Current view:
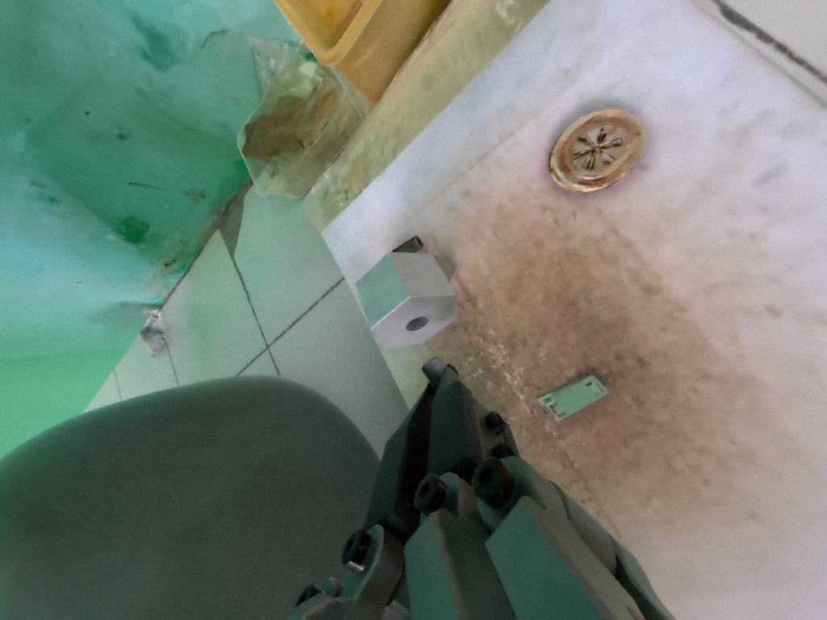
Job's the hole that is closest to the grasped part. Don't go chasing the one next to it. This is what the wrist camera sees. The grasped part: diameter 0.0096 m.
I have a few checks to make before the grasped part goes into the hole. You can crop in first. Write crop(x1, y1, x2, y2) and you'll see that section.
crop(350, 310, 450, 410)
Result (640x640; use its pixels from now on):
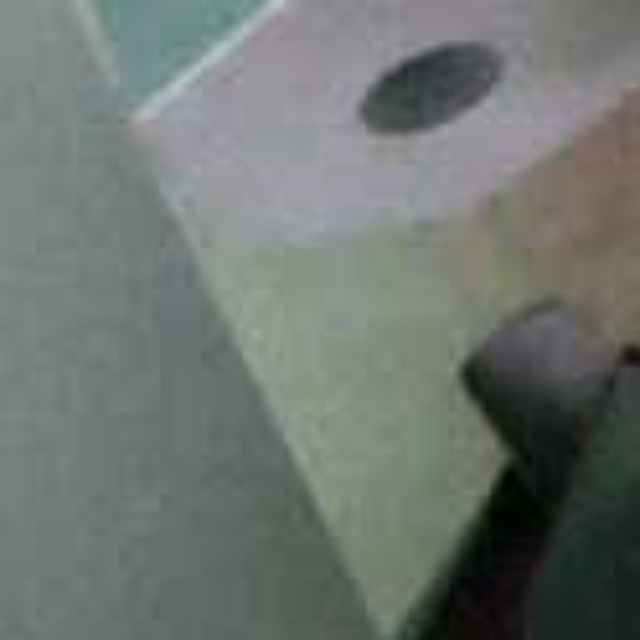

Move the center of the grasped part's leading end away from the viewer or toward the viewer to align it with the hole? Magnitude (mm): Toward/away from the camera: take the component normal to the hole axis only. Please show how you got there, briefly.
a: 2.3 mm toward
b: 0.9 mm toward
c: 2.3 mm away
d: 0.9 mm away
Leading end at [516, 337], hole at [431, 90]
Gap along the axis ≈ 20.7 mm
Pushed straight in, it lands at [404, 86]
Its miss has a component of 15.3 px toward the viewer
Scale that way ≈ 6.54 px/mm
Offset = 15.3 / 6.54 = 2.3 mm
Answer: c

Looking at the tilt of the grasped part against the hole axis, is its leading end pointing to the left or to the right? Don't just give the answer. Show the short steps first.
Leading end at [516, 337]
10 mm back along its center line: [606, 464]
If it were straight, that would be at [578, 478]
The difference has a component of 31.4 px to the right
At about 15.89 px/mm, that's 31.4 / 15.89 = 2.0 mm
Its tail end leans asin(2.0 / 10) = 12° that way, so its leading end points to the left
Answer: left

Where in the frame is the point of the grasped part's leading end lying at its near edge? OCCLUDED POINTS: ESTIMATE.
[507, 318]

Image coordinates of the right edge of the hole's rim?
[503, 57]

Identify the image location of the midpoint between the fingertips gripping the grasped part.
[604, 399]

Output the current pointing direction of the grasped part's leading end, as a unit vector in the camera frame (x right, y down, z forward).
[-0.54, -0.71, 0.45]

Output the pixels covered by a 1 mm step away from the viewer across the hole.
6.4

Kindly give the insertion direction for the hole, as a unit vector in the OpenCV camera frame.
[-0.36, -0.77, 0.52]

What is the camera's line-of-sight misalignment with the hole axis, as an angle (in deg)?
62 degrees

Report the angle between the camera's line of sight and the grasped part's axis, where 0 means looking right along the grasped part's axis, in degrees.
75 degrees
